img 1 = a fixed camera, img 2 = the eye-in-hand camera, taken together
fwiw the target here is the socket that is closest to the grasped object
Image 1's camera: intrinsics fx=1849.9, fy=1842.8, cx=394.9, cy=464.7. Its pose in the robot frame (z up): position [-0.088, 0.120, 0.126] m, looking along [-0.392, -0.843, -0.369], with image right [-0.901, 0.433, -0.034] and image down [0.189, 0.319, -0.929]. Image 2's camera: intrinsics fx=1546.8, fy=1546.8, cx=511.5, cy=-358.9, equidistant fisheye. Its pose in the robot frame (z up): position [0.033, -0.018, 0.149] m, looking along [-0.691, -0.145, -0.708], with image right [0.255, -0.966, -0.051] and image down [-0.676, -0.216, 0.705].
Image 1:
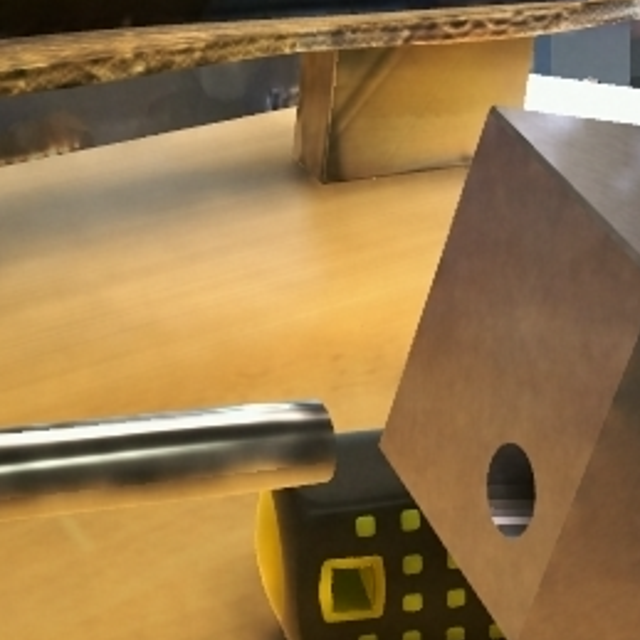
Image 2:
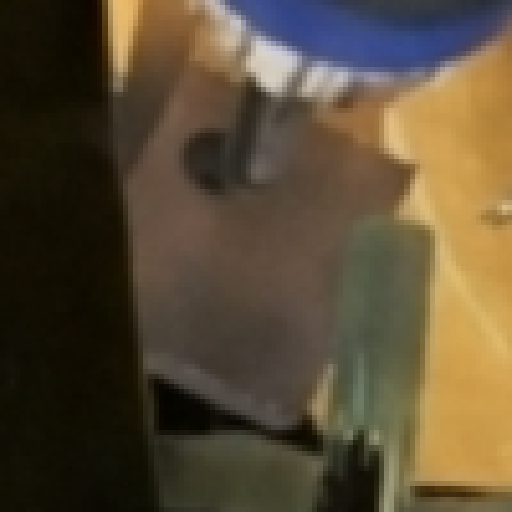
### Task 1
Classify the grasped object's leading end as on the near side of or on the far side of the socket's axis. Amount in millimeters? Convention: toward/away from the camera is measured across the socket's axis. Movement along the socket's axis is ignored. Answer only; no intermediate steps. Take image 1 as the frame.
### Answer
Far side, 3.3 mm
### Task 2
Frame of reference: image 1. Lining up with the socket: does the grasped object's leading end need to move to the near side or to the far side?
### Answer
Near side
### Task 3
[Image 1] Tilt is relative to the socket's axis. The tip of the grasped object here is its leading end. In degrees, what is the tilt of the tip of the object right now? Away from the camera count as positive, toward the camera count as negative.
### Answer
-4°
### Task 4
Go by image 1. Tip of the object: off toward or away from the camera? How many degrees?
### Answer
Toward, 4°
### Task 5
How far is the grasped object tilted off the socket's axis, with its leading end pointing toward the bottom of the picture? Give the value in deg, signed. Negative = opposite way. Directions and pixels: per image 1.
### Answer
-6
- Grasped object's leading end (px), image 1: (321, 441)
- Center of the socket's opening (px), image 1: (510, 490)
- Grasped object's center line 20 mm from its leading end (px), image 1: (111, 459)
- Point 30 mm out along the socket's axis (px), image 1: (220, 484)
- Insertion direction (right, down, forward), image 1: [0.89, 0.02, 0.46]
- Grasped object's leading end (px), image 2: (253, 162)
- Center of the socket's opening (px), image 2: (214, 161)
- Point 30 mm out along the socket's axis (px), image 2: (229, 114)
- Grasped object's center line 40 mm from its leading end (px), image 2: (305, 46)
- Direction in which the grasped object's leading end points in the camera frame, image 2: [-0.28, 0.60, 0.75]
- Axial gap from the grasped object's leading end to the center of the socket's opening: 18.7 mm
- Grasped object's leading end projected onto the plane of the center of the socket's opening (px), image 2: (242, 188)
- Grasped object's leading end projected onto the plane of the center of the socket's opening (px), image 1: (494, 446)
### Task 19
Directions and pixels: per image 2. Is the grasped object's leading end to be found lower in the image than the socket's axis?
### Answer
Yes
